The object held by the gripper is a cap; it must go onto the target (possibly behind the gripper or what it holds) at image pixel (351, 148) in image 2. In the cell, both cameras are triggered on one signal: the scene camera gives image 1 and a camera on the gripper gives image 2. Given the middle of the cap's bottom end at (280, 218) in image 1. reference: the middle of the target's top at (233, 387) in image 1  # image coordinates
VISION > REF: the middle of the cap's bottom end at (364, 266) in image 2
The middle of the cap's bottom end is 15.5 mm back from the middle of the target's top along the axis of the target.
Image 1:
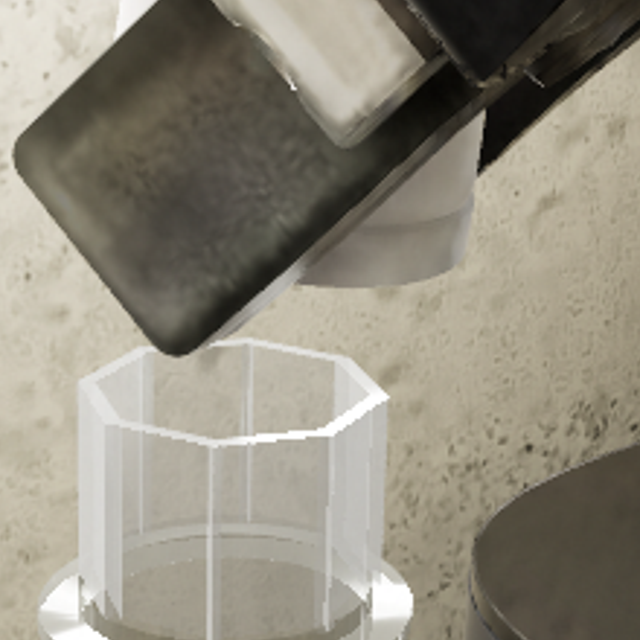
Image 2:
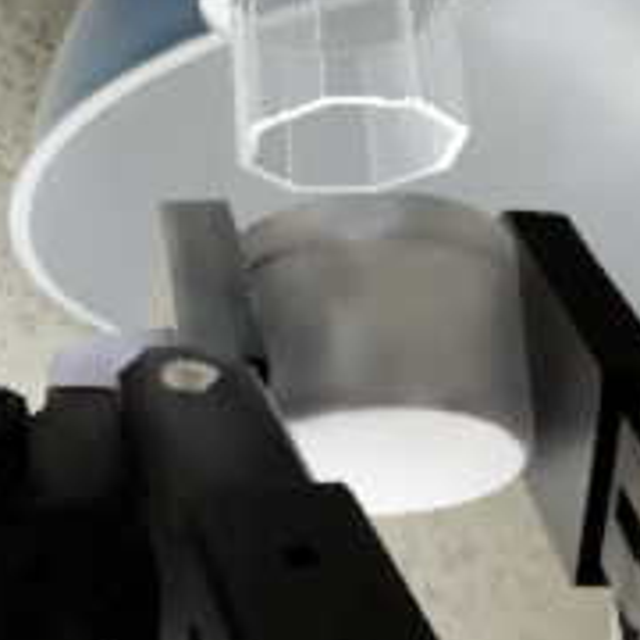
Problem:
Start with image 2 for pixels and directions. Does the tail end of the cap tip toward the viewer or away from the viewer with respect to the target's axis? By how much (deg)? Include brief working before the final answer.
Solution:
If it were straight, the cap would be seen about 70° from end-on
It's seen about 62° from end-on
Its tail end leans 70 - 62 = 8° toward the viewer, so its leading end points away from the viewer
=> 8 deg toward

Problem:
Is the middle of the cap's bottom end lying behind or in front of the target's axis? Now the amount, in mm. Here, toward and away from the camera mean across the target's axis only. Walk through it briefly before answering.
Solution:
Image 2: leading end at (364, 266), target at (351, 148)
Image 1: leading end at (280, 218), target at (233, 387)
Let g be the gap along the axis, d the offset away from image 2's camera, and s the offset to the right in image 2
s ≈ 0.4 mm
In image 2 it looks 12.5 mm out along the axis: 0.91 g + 0.41 d = 12.5
In image 1 it looks 3.8 mm across the axis (right is positive): -0.96 d - 0.28 s = 3.8
Solving: g = 15.6 mm, d = -4.1 mm
=> 4.1 mm in front
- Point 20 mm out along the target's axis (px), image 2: (365, 319)
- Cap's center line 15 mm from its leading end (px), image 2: (376, 400)
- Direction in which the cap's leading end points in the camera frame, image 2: [0.00, -0.80, 0.60]
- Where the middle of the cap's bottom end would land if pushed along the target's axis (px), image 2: (353, 132)
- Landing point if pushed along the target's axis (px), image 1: (278, 394)

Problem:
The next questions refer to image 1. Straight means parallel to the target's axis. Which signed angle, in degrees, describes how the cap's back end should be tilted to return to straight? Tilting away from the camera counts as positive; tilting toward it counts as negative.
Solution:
+2°

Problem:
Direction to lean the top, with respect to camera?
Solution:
Away from the camera.
